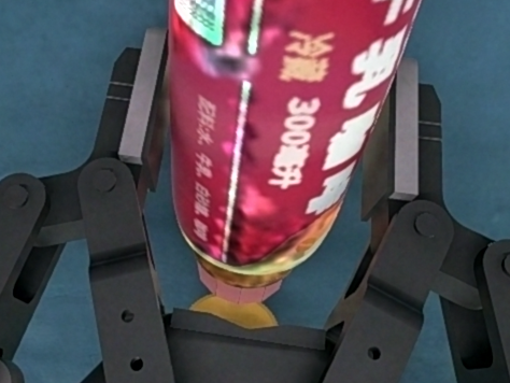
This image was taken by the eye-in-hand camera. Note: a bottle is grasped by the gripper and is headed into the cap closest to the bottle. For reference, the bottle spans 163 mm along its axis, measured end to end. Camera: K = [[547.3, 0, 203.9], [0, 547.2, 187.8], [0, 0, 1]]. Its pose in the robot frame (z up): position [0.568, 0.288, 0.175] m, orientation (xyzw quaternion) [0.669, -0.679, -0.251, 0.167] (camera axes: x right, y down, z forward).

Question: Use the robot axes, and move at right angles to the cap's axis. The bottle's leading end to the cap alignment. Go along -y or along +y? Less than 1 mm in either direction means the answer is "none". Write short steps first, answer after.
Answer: Move right ≈ -0.2 mm, along [-0.12, -0.99, 0.04]
Move farther from the camera ≈ -3.4 mm, along [-0.01, -0.04, -1.00]
y: -0.2 × -0.99 + -3.4 × -0.04 = 0.3 mm
=> none
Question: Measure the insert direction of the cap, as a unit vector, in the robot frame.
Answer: [-0.99, 0.12, 0.00]
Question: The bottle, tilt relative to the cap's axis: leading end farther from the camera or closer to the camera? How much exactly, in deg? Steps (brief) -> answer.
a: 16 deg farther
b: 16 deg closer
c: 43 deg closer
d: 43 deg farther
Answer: If it were straight, the bottle would be seen about 48° from end-on
It's seen about 32° from end-on
Its rear end leans 48 - 32 = 16° closer to the camera, so its leading end points farther from the camera
=> a
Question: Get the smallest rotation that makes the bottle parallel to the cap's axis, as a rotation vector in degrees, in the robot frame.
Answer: [2, 15, 0]
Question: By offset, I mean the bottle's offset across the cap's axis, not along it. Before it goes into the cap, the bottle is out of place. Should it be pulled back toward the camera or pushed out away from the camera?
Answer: Pulled back
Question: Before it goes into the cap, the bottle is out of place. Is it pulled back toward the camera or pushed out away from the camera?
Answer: Pushed out
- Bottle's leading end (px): [240, 265]
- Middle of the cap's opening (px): [231, 326]
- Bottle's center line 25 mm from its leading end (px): [248, 225]
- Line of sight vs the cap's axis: 41 deg
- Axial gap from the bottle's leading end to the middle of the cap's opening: 29.8 mm
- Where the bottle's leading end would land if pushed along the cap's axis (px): [232, 320]
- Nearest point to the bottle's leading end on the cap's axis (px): [239, 271]
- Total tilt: 15 deg
